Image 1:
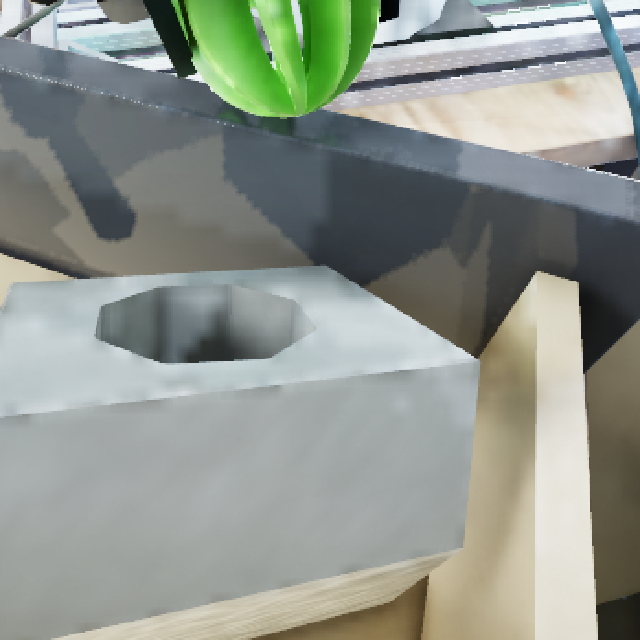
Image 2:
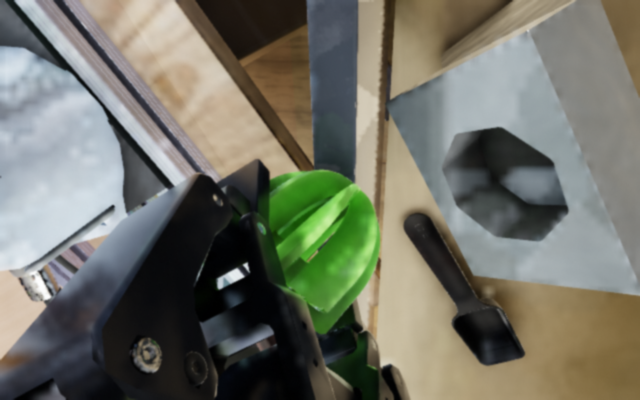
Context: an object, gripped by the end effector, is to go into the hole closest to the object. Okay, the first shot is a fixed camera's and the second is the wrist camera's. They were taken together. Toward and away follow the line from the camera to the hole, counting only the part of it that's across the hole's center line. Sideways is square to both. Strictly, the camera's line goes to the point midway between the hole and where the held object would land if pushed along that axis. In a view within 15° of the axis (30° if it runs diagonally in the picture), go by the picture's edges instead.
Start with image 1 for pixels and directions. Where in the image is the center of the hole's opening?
(204, 316)

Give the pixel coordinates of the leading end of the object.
(299, 115)

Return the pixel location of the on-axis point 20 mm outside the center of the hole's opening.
(205, 244)

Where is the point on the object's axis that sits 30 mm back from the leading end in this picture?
(278, 16)

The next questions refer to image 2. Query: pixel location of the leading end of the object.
(359, 190)

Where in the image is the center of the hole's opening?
(497, 187)

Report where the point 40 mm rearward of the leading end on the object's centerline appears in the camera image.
(289, 258)

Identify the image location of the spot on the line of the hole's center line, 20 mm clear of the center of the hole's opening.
(470, 210)

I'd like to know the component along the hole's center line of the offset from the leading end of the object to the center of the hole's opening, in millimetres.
54.4 mm

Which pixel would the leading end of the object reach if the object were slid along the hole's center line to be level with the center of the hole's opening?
(441, 133)

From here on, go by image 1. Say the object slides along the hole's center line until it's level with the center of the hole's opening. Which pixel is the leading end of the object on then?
(292, 291)

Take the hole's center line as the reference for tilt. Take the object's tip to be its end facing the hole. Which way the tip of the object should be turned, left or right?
It should be turned to the left.

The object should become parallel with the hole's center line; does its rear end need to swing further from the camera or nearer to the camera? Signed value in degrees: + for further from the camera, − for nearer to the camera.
-6

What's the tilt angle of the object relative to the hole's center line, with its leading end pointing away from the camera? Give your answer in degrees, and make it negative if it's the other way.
-6

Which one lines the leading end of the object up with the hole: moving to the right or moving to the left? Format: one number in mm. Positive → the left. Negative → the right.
+25.2

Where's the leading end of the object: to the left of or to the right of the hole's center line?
right

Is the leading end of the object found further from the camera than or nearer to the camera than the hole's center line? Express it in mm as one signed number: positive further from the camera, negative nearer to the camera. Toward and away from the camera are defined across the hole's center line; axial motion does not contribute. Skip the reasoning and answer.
+24.6

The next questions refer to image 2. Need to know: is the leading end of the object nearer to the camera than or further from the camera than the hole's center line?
further

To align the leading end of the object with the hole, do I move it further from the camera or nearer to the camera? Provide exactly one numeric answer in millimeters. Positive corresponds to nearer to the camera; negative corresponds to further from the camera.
+4.2
